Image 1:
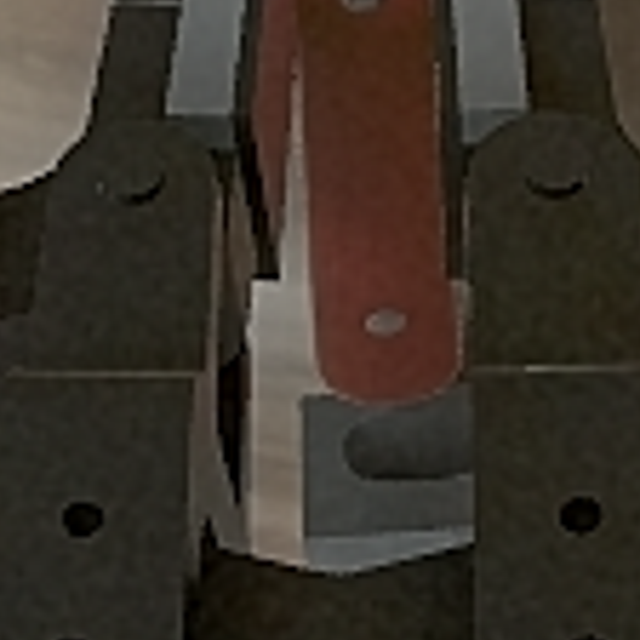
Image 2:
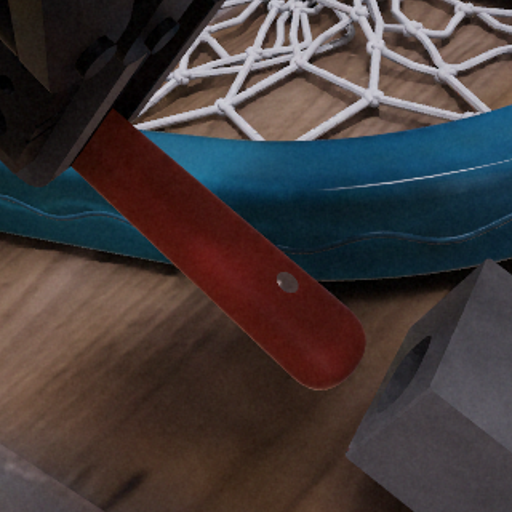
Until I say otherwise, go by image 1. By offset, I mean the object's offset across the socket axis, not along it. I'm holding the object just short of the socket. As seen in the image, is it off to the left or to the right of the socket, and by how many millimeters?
To the left, 3 mm
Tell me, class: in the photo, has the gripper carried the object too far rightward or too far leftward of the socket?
It has carried it too far leftward.
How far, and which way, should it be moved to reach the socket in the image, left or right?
3 mm right
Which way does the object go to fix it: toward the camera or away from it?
Toward the camera, 4 mm.
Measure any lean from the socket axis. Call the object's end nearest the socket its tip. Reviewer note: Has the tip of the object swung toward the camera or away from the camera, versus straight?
The tip has swung 4.6° away from the camera.
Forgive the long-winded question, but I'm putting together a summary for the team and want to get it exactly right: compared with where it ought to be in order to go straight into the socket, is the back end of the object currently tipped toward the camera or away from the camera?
Toward
